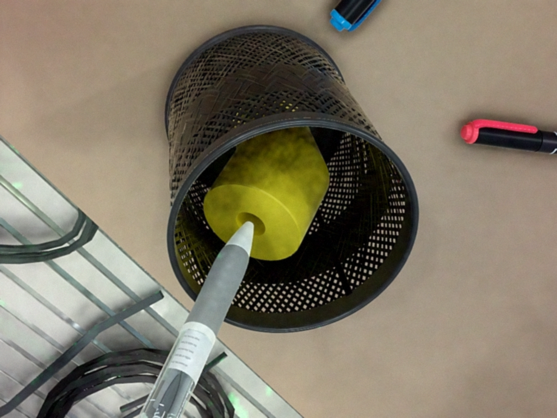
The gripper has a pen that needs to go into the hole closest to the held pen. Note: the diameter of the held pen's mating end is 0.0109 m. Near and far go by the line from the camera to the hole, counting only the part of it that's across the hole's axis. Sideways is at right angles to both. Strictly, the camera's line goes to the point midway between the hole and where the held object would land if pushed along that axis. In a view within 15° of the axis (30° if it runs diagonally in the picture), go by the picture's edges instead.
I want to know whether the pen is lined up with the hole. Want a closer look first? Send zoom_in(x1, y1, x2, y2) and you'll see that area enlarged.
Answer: zoom_in(170, 160, 320, 310)
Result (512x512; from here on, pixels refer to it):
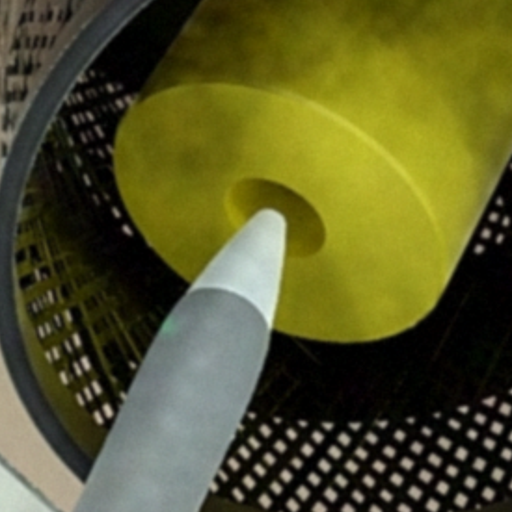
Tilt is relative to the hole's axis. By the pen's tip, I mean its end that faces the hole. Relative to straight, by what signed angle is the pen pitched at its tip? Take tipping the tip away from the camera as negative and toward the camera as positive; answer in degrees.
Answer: -8°
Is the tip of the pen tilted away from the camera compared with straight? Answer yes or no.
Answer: yes
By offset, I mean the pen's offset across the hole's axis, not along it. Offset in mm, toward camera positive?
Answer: 9 mm
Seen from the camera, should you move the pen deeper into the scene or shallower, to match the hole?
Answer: Deeper
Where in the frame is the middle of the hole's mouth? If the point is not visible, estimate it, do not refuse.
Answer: (274, 218)
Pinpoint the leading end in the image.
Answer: (271, 220)
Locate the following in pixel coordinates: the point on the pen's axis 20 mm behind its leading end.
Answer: (209, 352)
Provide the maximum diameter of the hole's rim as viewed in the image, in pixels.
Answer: 110
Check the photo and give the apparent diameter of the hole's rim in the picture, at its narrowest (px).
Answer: 66
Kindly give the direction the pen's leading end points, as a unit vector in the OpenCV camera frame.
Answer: [0.27, -0.63, 0.73]
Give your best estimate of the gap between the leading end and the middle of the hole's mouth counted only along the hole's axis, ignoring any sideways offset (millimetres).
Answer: 7
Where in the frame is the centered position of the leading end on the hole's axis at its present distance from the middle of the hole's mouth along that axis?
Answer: (246, 266)
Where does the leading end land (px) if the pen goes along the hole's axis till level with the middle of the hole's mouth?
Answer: (299, 172)
